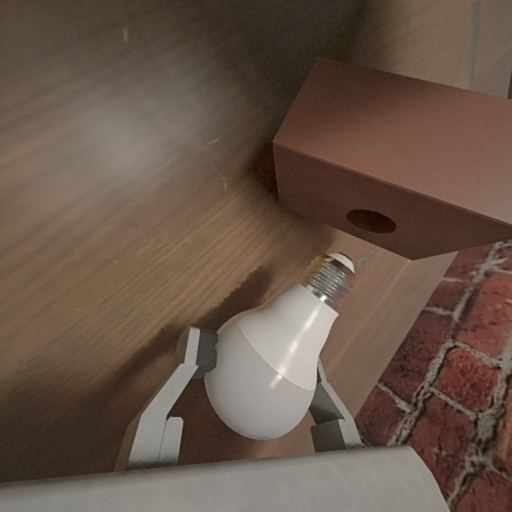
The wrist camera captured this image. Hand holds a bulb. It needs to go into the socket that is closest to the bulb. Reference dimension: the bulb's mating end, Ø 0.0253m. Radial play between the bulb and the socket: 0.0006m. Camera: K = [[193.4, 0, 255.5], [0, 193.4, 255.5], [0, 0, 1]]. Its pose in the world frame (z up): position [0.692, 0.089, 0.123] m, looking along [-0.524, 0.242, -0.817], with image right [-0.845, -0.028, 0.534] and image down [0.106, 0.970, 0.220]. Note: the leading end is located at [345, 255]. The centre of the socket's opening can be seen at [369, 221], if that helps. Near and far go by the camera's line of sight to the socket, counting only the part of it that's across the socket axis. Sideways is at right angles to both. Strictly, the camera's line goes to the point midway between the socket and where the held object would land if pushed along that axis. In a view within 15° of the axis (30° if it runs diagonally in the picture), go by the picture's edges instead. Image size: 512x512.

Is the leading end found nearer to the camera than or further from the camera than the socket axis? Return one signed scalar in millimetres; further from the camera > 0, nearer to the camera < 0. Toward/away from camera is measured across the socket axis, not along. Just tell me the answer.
-4.0

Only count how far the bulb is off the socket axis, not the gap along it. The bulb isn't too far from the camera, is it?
No, it isn't.

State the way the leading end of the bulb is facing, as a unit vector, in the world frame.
[-0.60, -0.78, 0.16]

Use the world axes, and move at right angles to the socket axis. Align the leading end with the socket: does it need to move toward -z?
no

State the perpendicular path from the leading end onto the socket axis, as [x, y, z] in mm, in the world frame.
[-4.5, 2.7, 0.9]

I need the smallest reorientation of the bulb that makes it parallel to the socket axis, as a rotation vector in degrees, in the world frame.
[8, -5, 6]

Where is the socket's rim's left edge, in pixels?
[346, 214]

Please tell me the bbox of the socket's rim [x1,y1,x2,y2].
[346, 209, 396, 233]

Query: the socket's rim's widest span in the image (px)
52 px

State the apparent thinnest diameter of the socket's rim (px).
21 px

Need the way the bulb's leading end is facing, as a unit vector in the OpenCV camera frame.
[0.62, -0.79, -0.01]

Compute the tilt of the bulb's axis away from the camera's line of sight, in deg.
75.4°

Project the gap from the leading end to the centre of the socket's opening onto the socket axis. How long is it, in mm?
24.3 mm

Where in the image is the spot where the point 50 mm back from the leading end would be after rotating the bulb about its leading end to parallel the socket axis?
[305, 339]

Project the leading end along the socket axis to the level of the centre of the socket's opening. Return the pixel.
[364, 217]
